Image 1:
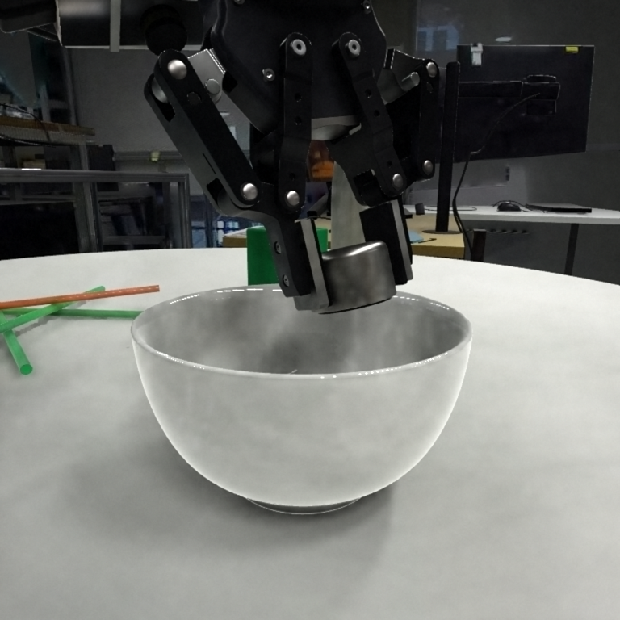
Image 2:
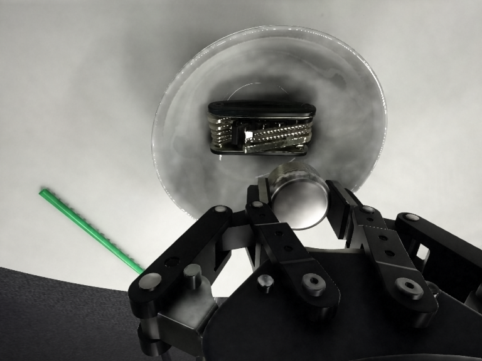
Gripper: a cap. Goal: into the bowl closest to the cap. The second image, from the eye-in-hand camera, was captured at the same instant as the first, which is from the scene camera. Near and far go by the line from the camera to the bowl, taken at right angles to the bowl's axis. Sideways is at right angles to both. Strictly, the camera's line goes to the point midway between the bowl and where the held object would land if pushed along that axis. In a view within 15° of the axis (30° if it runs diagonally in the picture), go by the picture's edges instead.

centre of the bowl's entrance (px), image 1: [302, 315]
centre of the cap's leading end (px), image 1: [354, 305]
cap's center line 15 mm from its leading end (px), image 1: [347, 272]
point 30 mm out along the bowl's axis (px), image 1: [302, 252]
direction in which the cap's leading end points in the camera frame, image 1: [0.22, 0.97, 0.10]
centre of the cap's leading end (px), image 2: [292, 187]
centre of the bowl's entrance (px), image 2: [270, 159]
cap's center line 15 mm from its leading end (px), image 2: [296, 197]
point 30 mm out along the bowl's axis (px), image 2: [279, 187]
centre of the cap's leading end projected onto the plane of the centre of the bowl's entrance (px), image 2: [290, 181]
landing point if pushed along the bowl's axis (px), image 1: [353, 320]
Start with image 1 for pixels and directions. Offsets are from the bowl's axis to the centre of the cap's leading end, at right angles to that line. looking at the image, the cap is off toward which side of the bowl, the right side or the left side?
the right side
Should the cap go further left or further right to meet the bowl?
left
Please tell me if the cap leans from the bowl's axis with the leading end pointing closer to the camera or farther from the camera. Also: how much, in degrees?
8.4 deg closer
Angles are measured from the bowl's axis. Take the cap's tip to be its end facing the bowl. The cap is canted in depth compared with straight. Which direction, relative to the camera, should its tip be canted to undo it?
Away from the camera
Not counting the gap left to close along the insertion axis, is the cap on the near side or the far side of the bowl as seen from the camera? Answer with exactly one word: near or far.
near
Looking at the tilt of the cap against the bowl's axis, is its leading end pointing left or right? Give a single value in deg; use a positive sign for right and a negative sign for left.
13.5
